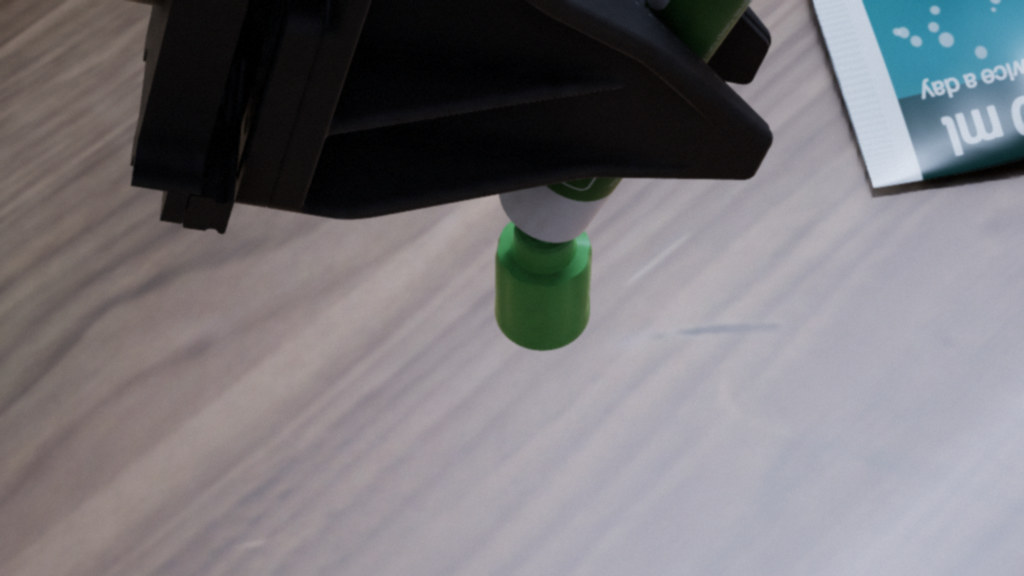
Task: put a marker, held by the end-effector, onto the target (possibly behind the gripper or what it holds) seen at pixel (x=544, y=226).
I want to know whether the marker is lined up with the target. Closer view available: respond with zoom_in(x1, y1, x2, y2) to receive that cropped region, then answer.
zoom_in(480, 150, 610, 280)
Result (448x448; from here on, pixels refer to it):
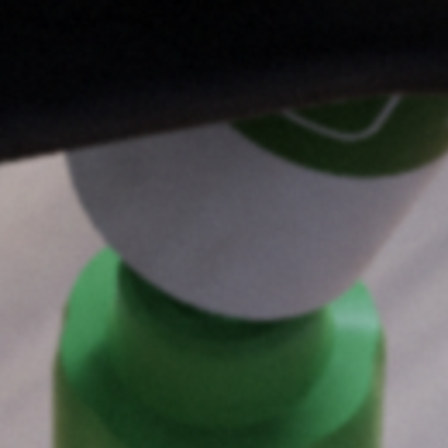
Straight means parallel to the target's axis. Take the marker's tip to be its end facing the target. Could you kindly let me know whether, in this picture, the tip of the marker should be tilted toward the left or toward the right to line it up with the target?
The tip should be tilted toward the right.
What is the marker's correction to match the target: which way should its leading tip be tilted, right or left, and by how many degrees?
Right, 20 degrees
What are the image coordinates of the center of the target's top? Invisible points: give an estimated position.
[222, 265]
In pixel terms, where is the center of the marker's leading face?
[221, 178]
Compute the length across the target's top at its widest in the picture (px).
209 px
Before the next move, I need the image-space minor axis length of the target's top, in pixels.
171 px
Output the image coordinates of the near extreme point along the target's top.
[219, 353]
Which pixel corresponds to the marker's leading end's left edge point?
[60, 140]
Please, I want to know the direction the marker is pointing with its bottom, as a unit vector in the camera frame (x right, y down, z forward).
[-0.35, 0.50, 0.79]
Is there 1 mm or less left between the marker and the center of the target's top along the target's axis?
no
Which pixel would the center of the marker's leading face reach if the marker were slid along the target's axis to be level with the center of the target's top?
[218, 265]
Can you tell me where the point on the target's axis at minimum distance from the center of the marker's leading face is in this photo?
[224, 178]
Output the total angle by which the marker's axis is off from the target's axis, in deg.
20 deg
